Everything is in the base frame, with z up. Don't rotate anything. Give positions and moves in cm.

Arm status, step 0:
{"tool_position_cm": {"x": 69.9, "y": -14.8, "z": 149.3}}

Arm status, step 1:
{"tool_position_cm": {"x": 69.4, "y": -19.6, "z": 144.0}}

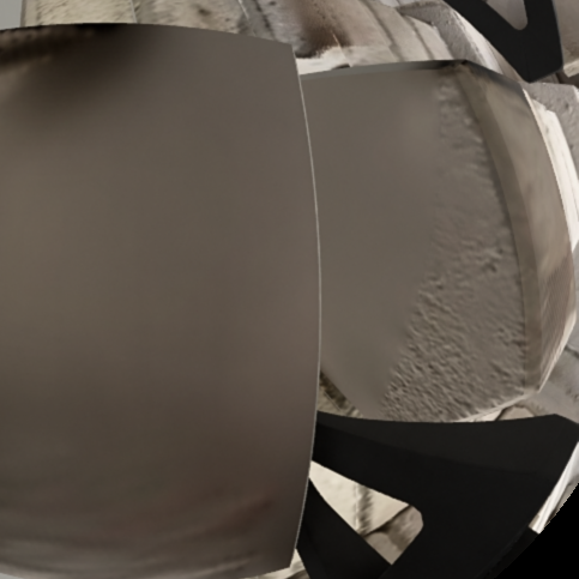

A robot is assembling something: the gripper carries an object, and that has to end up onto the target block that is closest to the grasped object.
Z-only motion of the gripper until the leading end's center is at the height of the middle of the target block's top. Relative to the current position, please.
{"x": 0.0, "y": 0.0, "z": -7.3}

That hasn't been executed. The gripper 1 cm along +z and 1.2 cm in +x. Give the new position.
{"x": 70.6, "y": -19.6, "z": 145.0}
